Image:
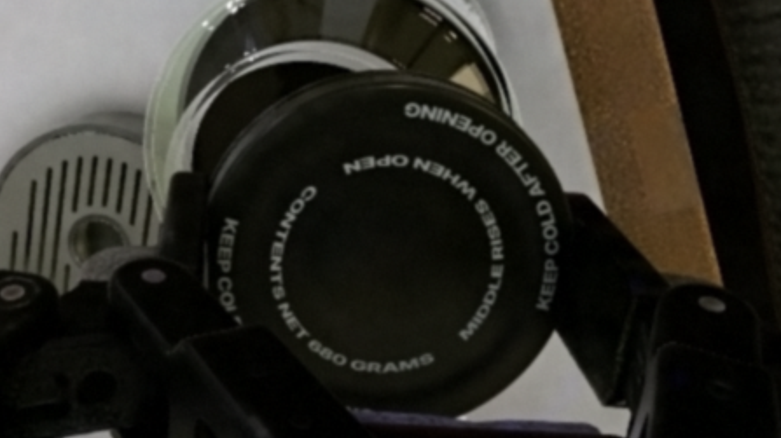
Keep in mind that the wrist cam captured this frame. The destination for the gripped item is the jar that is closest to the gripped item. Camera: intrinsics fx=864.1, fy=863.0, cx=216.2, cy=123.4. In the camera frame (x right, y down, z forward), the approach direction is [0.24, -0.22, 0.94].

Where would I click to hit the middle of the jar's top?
[304, 196]
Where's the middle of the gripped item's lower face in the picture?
[377, 247]
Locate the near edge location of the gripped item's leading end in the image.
[435, 75]
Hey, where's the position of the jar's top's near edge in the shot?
[350, 56]
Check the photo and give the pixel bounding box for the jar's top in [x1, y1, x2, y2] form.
[164, 51, 456, 332]
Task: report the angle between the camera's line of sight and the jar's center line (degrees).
19
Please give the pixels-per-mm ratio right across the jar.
4.9
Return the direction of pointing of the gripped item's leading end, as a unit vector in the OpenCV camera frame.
[0.00, -0.23, 0.97]
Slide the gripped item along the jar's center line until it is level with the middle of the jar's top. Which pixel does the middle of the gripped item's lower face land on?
[382, 223]
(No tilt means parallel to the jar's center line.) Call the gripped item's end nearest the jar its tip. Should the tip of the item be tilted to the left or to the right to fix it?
The tip should be tilted to the right.
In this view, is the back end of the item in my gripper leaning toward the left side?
No
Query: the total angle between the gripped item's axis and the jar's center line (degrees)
14
